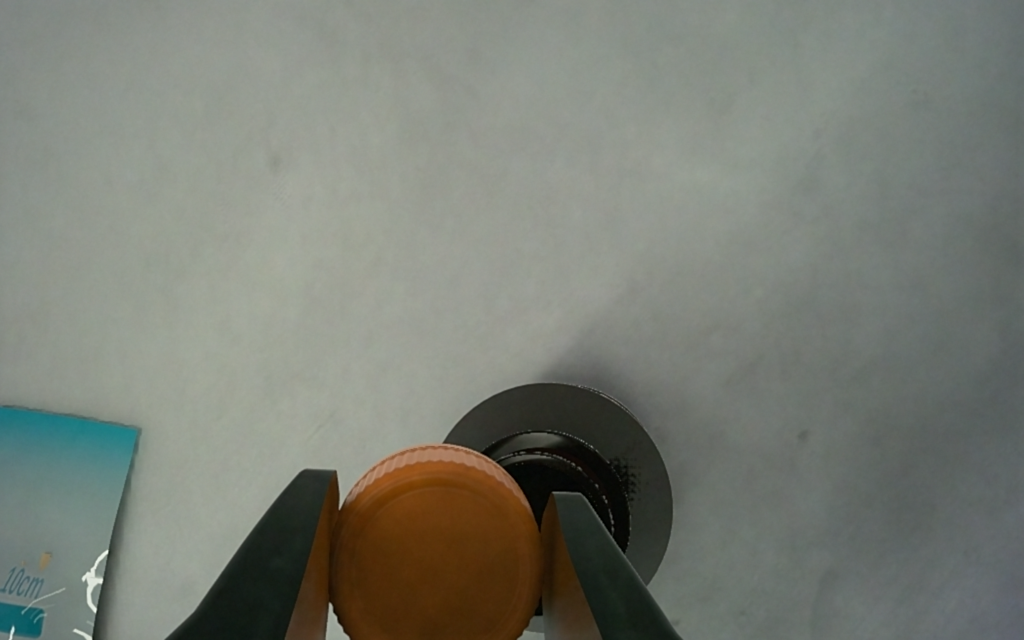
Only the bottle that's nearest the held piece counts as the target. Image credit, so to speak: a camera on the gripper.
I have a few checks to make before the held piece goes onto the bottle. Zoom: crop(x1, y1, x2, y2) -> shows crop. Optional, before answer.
crop(120, 80, 680, 640)
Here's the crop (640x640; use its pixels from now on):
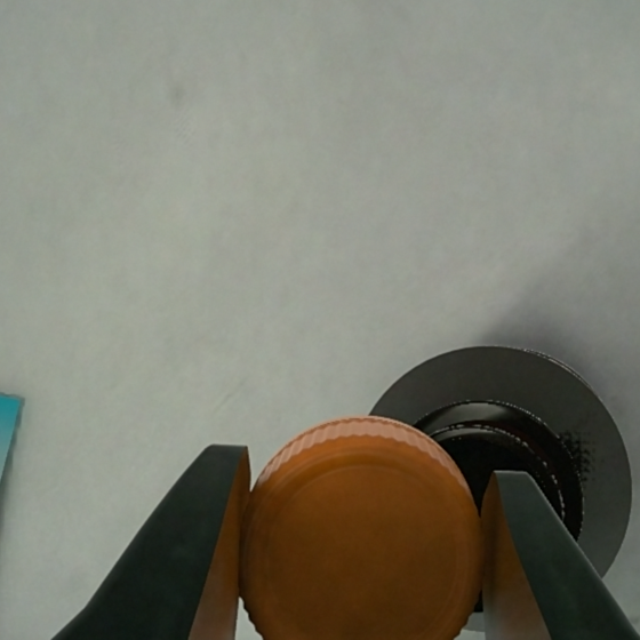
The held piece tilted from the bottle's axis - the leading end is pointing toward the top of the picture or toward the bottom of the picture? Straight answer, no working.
Up
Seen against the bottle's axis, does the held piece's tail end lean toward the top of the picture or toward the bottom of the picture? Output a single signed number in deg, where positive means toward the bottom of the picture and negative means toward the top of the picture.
3.3
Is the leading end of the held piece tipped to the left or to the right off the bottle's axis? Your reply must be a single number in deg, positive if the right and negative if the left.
-10.5
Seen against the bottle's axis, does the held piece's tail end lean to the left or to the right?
Right
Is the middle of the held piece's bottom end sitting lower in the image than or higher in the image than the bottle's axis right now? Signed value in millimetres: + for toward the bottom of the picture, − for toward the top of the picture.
1
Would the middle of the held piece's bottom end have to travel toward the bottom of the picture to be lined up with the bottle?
No
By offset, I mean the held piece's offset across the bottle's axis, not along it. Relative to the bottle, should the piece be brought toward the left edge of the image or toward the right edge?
It should be brought toward the right edge.
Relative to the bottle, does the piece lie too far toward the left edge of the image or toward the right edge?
It lies too far toward the left edge.
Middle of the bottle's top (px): (470, 519)
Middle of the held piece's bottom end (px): (360, 531)
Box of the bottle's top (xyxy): [379, 426, 562, 613]
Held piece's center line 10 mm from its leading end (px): (361, 548)
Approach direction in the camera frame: [0.10, 0.07, 0.99]
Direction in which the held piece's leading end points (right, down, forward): [-0.08, 0.01, 1.00]
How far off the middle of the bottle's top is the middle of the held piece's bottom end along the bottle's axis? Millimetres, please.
Hard to tell from nearly end-on: roughly 0 to 8 mm. A side view would settle it.
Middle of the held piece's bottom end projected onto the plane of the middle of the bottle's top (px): (367, 525)
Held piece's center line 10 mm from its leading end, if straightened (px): (345, 543)
